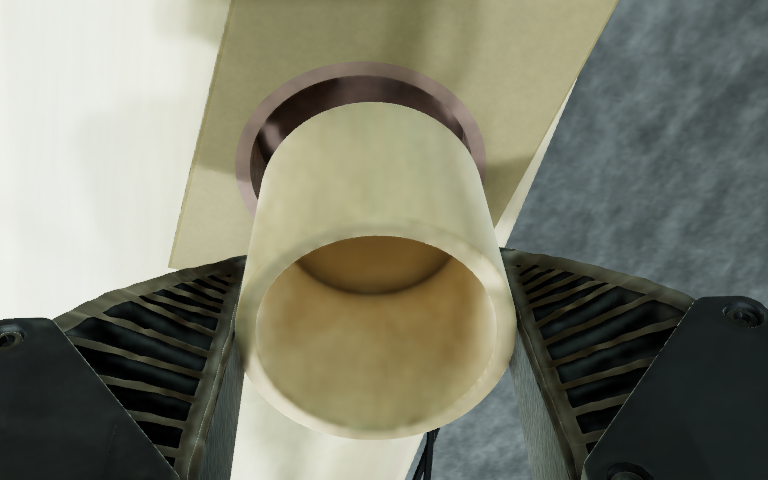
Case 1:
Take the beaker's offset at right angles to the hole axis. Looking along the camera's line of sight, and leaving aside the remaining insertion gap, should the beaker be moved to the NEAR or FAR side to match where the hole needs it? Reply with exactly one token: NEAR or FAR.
NEAR

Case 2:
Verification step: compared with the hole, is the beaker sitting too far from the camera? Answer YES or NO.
YES

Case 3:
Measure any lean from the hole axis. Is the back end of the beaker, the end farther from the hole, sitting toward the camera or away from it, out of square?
Toward the camera

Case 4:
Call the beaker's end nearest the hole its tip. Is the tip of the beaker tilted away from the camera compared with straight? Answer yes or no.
yes

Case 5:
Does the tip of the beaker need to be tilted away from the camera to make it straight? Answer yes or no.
no

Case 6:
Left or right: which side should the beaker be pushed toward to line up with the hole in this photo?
left

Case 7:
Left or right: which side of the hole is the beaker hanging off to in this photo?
right
